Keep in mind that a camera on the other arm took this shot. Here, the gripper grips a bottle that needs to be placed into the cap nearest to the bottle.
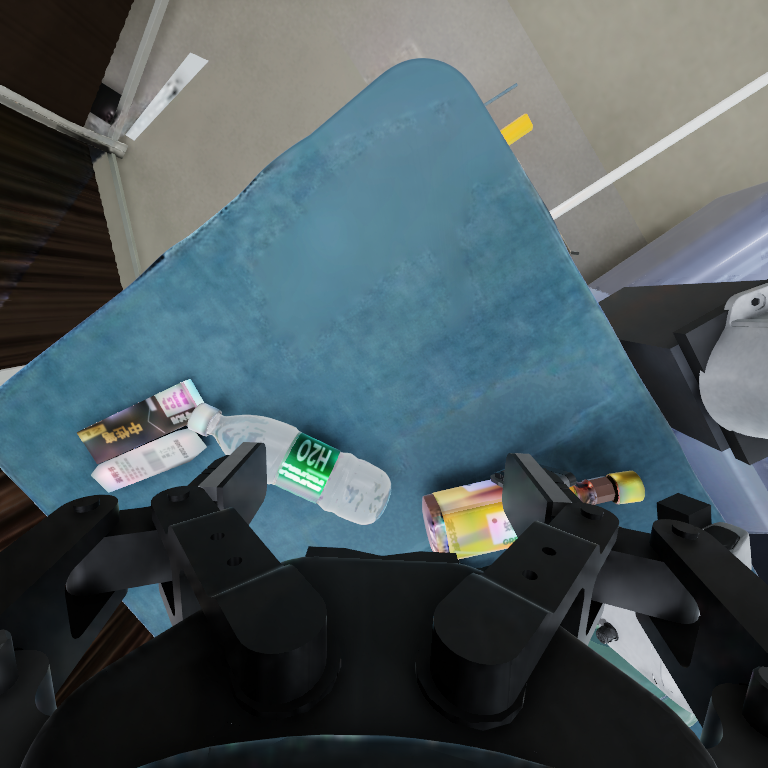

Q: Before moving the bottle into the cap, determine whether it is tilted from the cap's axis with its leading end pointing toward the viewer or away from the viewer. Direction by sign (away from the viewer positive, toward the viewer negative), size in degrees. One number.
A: 7
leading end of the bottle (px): (607, 488)
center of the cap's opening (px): (611, 489)
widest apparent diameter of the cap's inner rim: 28 px
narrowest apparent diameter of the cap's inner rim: 11 px
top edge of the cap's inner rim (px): (607, 475)
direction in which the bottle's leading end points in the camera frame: [0.98, -0.20, 0.06]
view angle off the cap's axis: 68°
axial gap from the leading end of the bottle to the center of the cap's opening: 4.0 mm
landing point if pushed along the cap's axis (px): (610, 487)
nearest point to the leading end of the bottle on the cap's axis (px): (607, 489)
